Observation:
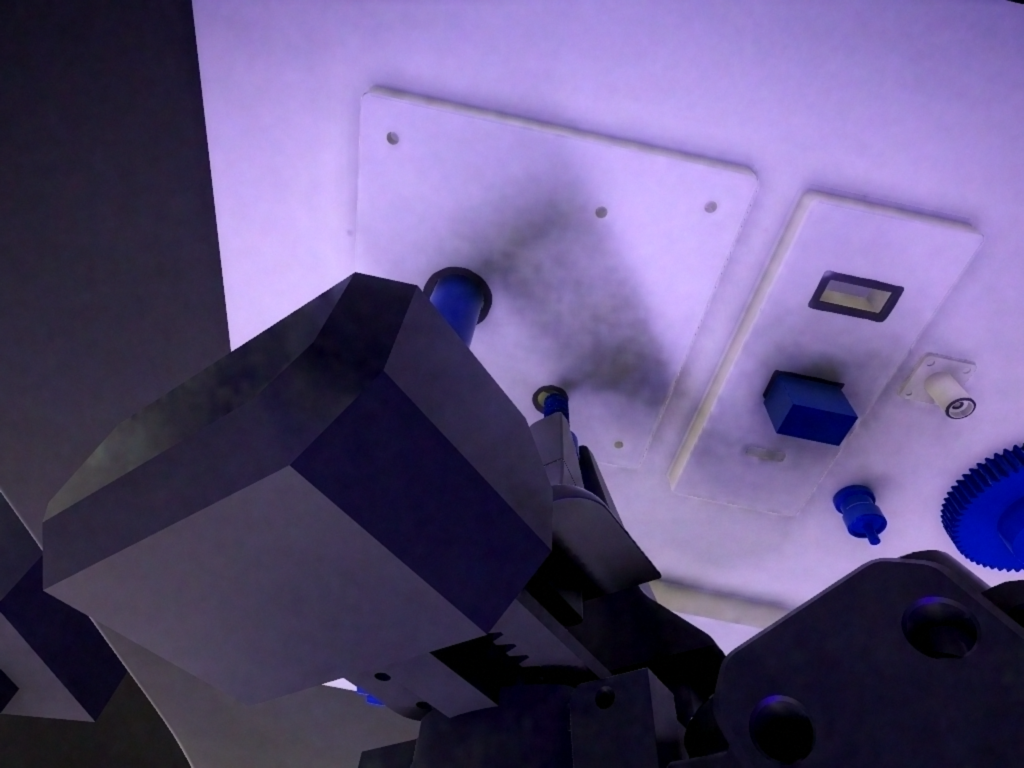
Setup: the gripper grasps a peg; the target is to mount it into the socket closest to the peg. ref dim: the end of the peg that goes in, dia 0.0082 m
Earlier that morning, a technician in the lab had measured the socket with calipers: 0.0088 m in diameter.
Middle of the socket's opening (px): (550, 400)
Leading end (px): (556, 401)
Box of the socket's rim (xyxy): [537, 390, 562, 410]
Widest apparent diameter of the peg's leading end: 24 px
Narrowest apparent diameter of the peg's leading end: 19 px
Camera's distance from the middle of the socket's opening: 21.0 cm
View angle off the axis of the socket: 36.6°
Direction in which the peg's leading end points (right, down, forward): [0.04, -0.59, 0.80]
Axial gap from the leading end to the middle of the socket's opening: 0.5 cm
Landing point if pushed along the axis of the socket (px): (556, 392)
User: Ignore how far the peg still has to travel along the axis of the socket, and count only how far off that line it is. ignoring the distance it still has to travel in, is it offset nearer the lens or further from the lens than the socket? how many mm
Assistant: nearer the lens, 3 mm
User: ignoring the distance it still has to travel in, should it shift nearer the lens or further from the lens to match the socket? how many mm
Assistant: further from the lens, 3 mm
